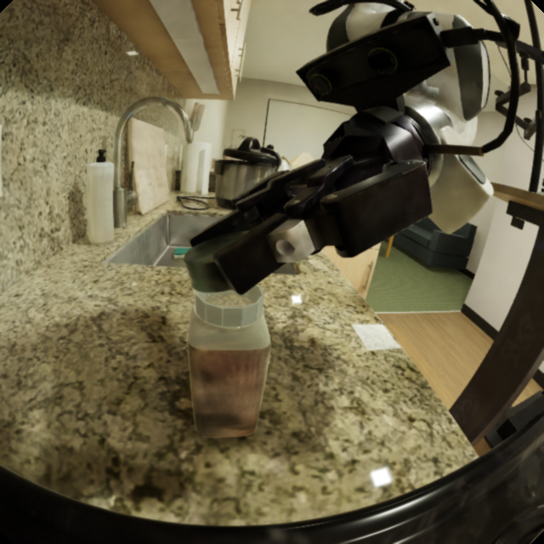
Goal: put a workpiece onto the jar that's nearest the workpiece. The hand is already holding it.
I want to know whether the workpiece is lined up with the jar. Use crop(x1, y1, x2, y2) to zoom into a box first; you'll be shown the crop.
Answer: crop(160, 220, 280, 340)
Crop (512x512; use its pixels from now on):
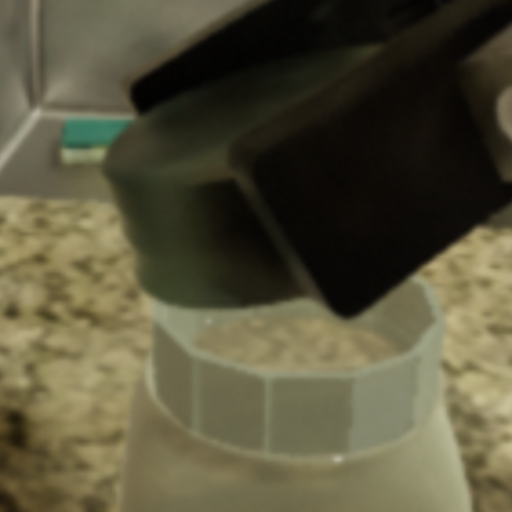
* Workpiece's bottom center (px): [303, 221]
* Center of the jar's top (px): [298, 301]
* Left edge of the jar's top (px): [152, 293]
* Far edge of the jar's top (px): [301, 240]
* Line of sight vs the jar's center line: 62°
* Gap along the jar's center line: 12 mm
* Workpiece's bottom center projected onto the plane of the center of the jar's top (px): [299, 302]

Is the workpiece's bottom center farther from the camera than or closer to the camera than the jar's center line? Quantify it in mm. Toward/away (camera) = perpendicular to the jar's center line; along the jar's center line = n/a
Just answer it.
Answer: 0 mm

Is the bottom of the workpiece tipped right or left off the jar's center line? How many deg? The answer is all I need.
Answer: Right, 19°
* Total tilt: 19°
